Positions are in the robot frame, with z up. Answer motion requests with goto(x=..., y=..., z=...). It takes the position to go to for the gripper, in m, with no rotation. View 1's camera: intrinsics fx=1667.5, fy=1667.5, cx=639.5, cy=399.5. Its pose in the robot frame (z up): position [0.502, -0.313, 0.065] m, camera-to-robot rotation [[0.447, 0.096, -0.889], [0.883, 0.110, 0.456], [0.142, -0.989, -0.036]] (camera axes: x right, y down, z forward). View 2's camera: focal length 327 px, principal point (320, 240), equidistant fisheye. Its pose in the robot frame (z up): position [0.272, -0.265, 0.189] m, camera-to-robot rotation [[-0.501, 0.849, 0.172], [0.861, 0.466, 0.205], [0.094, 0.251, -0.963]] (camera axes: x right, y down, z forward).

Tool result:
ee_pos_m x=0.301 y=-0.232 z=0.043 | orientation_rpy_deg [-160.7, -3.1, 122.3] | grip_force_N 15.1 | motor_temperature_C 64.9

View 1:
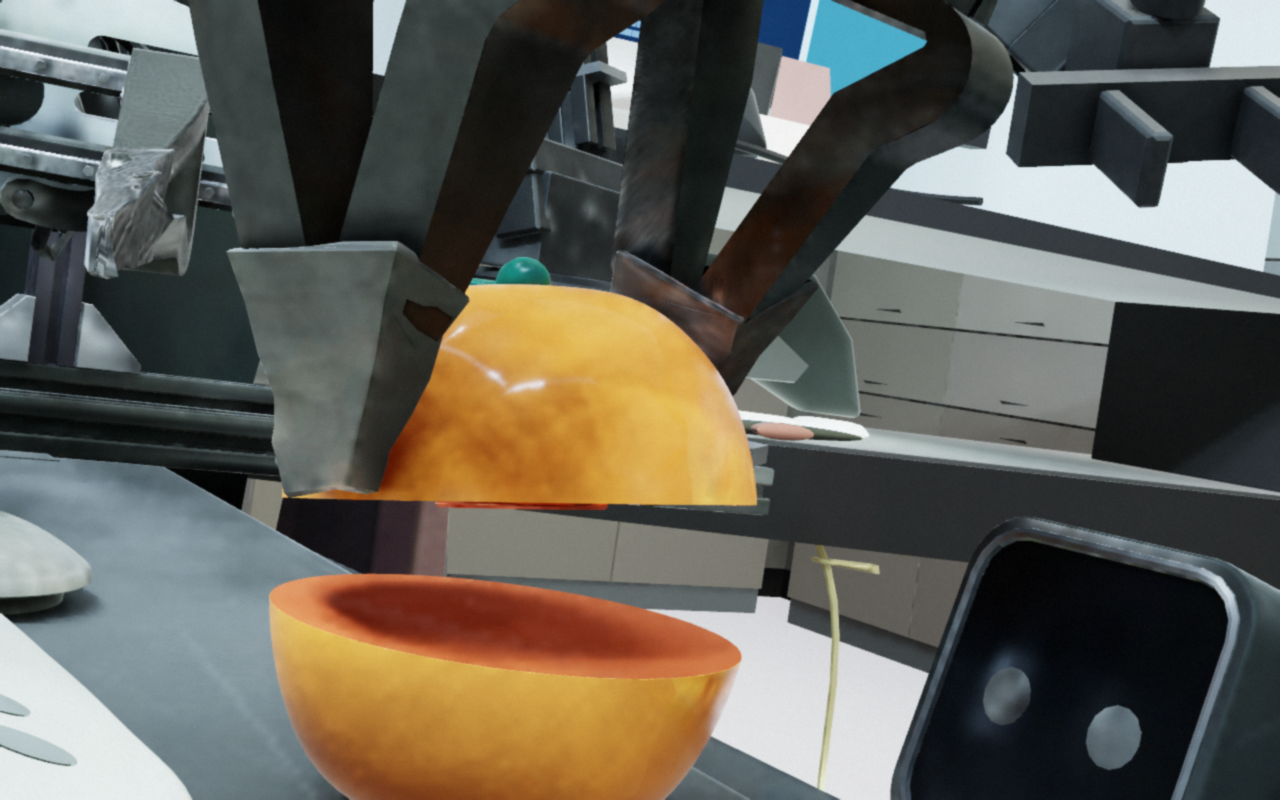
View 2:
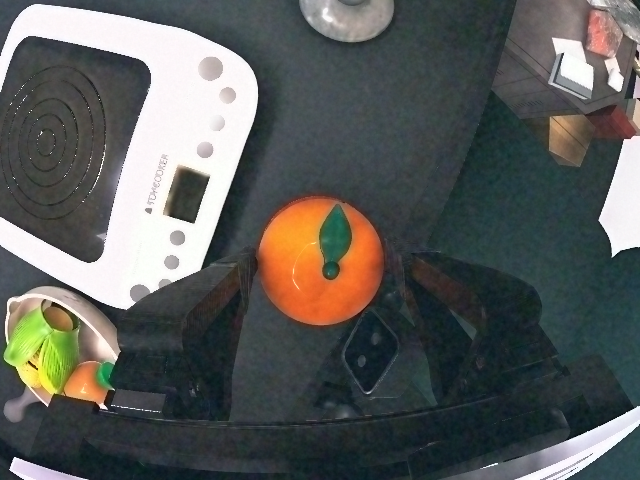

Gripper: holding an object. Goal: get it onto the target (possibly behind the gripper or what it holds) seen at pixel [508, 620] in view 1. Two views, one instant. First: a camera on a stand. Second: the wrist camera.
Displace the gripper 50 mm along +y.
goto(x=0.301, y=-0.182, z=0.043)
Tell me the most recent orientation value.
[-160.7, -3.1, 122.3]
